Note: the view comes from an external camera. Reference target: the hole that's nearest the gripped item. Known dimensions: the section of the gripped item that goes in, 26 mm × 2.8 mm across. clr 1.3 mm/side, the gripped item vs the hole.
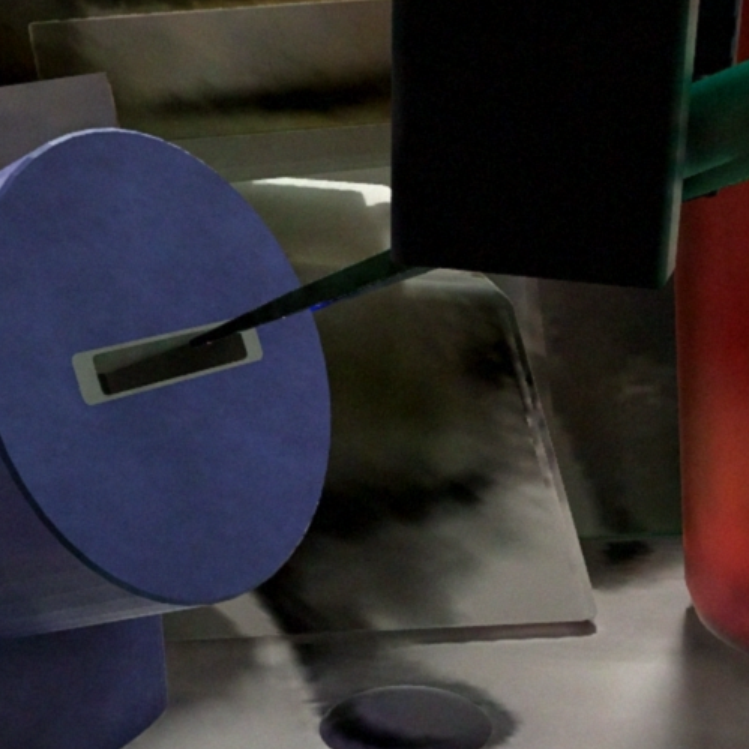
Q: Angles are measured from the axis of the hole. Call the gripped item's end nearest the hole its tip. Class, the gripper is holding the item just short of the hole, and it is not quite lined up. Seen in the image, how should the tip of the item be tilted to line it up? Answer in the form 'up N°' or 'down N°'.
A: up 2°
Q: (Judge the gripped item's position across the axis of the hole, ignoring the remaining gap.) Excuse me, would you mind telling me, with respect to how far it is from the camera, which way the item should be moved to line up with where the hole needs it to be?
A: Farther from the camera
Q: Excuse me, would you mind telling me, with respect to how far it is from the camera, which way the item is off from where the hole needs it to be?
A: Too near the camera
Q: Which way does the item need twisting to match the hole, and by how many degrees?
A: Clockwise, 3°
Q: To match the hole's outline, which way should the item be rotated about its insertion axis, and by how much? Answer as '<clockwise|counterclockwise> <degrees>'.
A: clockwise 3
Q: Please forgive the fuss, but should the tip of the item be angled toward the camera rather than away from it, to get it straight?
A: No
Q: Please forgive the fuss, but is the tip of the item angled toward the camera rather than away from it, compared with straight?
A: Yes
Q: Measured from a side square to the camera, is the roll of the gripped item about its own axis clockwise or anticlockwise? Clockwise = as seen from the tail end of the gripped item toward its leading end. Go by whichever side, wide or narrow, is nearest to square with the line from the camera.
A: Clockwise
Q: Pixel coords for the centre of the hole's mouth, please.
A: (174, 357)
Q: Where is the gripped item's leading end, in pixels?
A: (248, 327)
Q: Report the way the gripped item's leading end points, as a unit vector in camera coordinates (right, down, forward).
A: [-0.75, 0.31, 0.59]
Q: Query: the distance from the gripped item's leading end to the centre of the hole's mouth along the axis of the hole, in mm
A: 17.2 mm
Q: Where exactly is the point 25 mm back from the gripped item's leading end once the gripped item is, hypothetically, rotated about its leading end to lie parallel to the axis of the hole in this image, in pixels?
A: (419, 264)
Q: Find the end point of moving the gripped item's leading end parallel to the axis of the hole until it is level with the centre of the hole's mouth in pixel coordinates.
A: (151, 362)
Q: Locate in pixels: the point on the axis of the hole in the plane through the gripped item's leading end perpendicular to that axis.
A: (271, 321)
